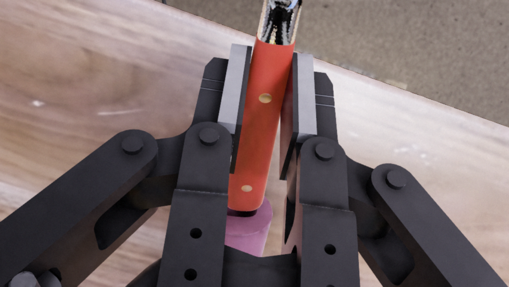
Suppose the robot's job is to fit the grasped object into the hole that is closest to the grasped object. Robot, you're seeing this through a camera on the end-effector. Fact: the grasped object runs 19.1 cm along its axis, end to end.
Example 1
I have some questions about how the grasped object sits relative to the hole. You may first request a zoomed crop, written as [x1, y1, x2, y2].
[100, 70, 310, 280]
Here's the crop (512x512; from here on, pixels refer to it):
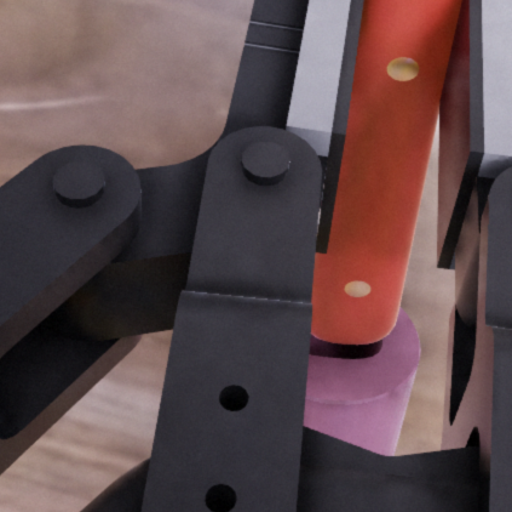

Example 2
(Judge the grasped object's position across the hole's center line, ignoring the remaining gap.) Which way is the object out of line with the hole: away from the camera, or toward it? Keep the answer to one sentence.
It is out of line toward the camera.

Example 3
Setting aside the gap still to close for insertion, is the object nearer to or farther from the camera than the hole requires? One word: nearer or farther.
nearer

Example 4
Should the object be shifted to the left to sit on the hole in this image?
Yes

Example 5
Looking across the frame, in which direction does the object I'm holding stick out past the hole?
To the right.

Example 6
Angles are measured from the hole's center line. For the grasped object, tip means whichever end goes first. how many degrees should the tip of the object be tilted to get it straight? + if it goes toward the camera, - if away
+11°

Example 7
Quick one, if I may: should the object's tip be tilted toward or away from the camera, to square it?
Toward

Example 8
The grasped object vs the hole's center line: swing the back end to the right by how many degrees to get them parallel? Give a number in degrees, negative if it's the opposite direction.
0
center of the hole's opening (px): (332, 334)
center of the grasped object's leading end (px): (344, 331)
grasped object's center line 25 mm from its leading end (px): (362, 242)
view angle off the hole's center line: 47°
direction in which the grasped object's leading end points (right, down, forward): [-0.14, 0.68, 0.72]
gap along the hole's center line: 0.0064 m
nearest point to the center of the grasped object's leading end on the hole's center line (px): (337, 309)
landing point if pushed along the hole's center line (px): (338, 356)
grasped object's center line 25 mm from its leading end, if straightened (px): (366, 222)
